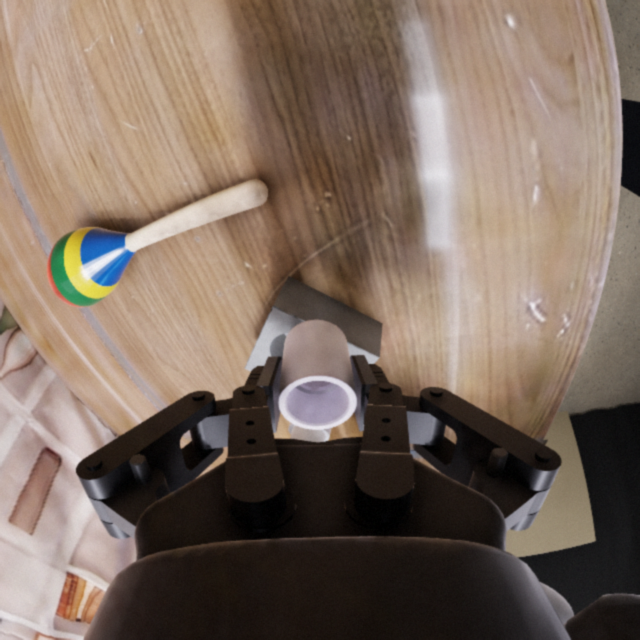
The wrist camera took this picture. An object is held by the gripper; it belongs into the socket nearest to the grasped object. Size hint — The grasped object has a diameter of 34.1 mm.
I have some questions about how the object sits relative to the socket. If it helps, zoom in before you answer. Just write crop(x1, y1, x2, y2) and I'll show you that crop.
crop(170, 200, 450, 480)
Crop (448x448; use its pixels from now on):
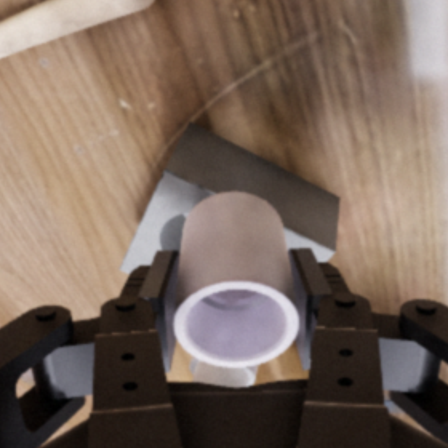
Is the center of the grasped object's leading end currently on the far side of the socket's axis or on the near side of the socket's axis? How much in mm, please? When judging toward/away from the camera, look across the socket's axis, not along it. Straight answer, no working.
29.4 mm to the near side
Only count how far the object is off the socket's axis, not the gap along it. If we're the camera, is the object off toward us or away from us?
toward us
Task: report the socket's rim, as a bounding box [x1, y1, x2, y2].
[159, 212, 255, 282]
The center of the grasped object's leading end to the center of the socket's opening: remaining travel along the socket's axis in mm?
15.6 mm
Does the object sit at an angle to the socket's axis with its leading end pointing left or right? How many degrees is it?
10 degrees left
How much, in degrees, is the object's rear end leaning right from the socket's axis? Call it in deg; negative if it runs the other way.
10
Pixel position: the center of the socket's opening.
(206, 249)
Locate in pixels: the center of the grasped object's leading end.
(233, 234)
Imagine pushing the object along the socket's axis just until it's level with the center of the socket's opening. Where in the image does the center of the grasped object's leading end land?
(242, 204)
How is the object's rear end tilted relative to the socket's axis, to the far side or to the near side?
near side
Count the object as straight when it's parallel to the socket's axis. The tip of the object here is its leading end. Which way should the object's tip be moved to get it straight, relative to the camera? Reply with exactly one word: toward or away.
toward
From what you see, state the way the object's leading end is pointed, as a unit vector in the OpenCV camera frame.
[-0.03, -0.51, 0.86]
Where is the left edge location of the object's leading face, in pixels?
(184, 223)
